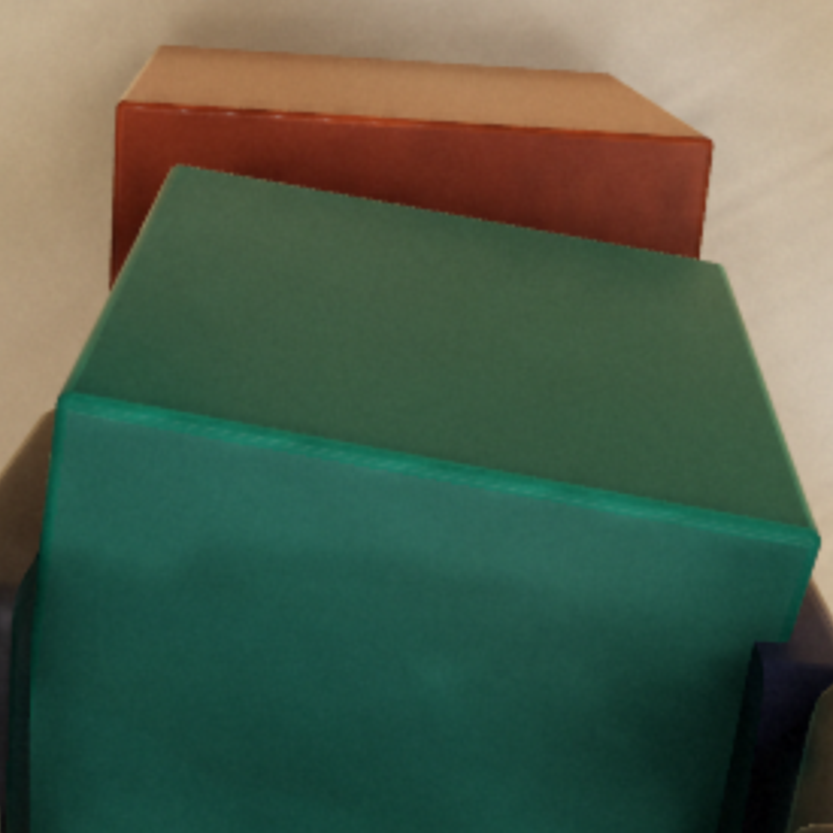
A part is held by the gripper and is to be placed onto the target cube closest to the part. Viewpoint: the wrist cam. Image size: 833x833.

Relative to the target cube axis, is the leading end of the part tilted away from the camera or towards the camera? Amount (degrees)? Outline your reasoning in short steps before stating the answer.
Leading end at (397, 459)
30 mm back along its center line: (384, 654)
If it were straight, that would be at (423, 596)
The difference has a component of 52.3 px away from the camera
At about 13.49 px/mm, that's 52.3 / 13.49 = 3.9 mm
Its rear end leans asin(3.9 / 30) = 7° that way, so its leading end points towards the camera
Final answer: 7 degrees towards
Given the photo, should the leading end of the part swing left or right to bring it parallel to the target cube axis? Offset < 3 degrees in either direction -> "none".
left
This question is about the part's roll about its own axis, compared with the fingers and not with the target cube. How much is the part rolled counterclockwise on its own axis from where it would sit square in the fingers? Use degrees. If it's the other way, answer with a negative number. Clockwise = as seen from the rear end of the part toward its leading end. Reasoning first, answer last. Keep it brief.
Across its leading end, its midline runs from (137, 412) to (658, 506)
Square in the fingers, that would run from (135, 435) to (664, 483)
So it's rolled about 6° clockwise
Final answer: -6
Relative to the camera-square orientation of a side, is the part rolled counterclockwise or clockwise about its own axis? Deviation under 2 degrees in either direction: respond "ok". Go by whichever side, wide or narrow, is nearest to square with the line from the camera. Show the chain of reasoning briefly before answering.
Across its leading end, its midline runs from (137, 412) to (658, 506)
Square to the camera, that would run from (135, 441) to (664, 477)
So it's rolled about 7° clockwise
Final answer: clockwise
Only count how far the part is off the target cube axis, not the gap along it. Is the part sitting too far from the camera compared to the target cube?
Yes
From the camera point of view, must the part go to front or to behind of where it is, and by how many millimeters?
To front, 2.7 mm
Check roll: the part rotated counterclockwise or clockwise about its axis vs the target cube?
clockwise
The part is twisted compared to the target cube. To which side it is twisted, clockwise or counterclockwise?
Clockwise
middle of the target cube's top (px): (392, 411)
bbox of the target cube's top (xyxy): [92, 98, 720, 695]
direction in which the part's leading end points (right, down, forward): [0.09, -0.42, 0.90]
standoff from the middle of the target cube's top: 5.1 mm
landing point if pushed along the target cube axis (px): (393, 440)
